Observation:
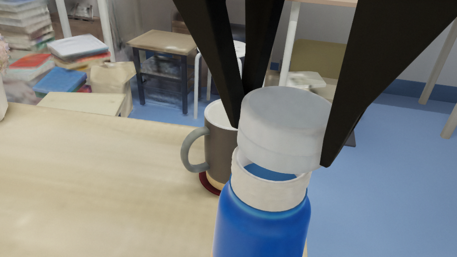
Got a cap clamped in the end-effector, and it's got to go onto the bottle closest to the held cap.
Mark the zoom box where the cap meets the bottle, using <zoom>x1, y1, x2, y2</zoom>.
<zoom>210, 20, 400, 210</zoom>
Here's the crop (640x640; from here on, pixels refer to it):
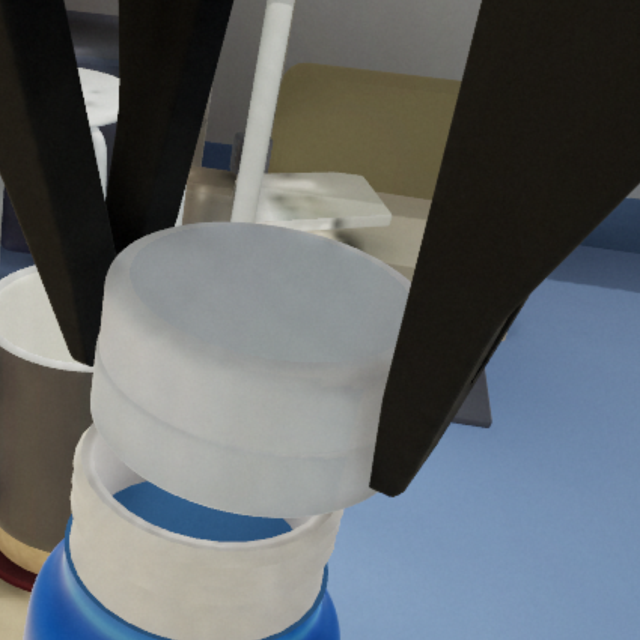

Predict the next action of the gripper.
Move the cap 3.3 mm left and 7.1 mm to the near side. Then push it straight on.
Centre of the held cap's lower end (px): (243,418)
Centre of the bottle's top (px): (209,461)
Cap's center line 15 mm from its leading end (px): (263,321)
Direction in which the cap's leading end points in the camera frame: [-0.08, 0.84, 0.54]
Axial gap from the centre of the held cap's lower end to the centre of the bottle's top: 2.7 mm
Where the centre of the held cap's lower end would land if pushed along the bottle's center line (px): (240,435)
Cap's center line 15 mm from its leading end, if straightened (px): (261,322)
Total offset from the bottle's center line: 7.8 mm
